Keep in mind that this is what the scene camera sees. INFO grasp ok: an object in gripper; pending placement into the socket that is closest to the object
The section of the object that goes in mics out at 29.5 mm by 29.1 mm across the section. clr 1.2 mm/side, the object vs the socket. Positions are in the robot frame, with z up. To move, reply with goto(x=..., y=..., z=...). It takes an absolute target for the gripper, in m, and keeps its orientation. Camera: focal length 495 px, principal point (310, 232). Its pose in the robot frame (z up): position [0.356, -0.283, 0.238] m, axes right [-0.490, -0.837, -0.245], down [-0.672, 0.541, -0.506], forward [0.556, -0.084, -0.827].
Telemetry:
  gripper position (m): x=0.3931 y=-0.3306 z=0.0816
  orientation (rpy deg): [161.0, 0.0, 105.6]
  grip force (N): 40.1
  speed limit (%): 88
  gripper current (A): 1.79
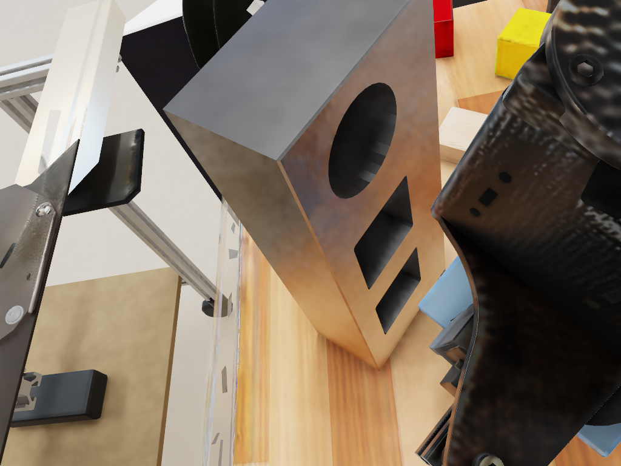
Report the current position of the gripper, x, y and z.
x=0.3931 y=-0.3306 z=0.0816
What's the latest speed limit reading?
88%
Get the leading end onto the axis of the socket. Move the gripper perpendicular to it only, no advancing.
goto(x=0.3938, y=-0.3323, z=0.0827)
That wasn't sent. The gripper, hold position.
goto(x=0.3931, y=-0.3306, z=0.0816)
